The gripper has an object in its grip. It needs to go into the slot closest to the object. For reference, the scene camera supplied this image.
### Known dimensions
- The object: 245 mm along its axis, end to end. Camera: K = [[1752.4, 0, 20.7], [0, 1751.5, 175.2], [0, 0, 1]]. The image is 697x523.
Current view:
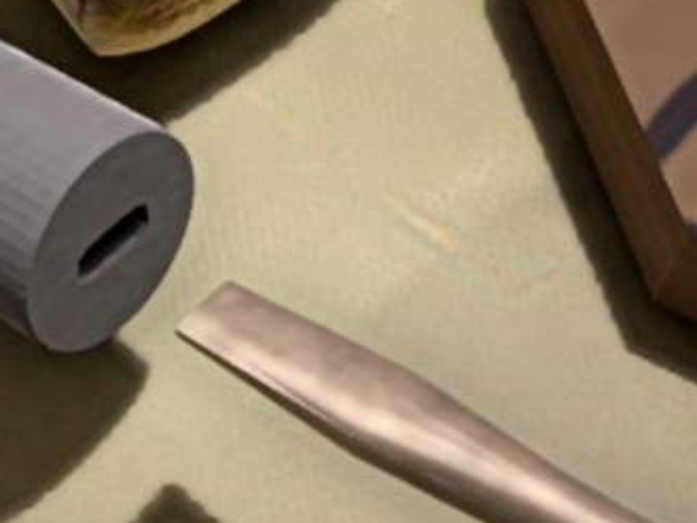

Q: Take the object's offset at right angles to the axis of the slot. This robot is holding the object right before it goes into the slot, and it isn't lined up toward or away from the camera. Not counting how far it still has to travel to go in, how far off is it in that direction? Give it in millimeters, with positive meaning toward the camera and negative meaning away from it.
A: -2 mm

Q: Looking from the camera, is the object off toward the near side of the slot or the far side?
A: Far side

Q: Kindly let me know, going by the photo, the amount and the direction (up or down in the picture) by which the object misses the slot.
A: Down, 1 mm

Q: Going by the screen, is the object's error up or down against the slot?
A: The error is down on the screen.
